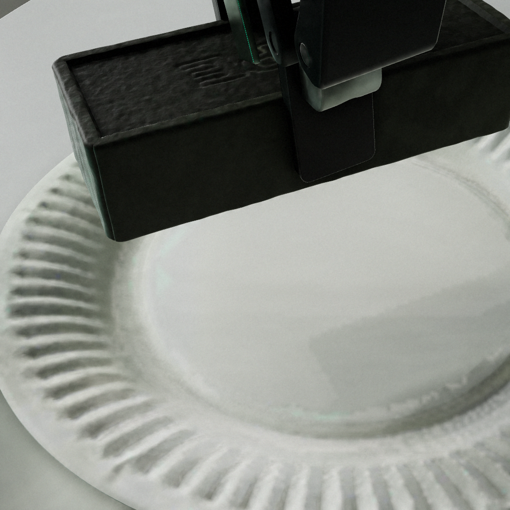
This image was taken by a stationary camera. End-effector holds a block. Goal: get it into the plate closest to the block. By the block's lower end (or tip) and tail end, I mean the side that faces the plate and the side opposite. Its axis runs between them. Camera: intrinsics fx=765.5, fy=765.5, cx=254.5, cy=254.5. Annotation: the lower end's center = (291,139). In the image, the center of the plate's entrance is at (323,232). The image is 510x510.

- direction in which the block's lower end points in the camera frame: [0.05, 0.73, 0.69]
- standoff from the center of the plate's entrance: 41.1 mm
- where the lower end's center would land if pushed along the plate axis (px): (293,239)
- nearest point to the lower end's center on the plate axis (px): (325,132)

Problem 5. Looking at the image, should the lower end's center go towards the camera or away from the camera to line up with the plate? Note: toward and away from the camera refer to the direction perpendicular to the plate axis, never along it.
away

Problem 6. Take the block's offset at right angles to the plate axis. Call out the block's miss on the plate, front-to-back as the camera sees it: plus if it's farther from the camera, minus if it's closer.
-3.5 mm

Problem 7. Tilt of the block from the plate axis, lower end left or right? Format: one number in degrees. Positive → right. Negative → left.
0

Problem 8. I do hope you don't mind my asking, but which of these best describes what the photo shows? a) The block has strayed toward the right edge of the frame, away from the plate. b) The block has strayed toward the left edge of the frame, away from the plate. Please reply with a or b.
b

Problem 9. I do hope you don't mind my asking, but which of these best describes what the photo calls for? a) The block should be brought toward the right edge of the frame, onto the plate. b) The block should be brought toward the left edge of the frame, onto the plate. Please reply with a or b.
a
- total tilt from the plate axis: 0 deg
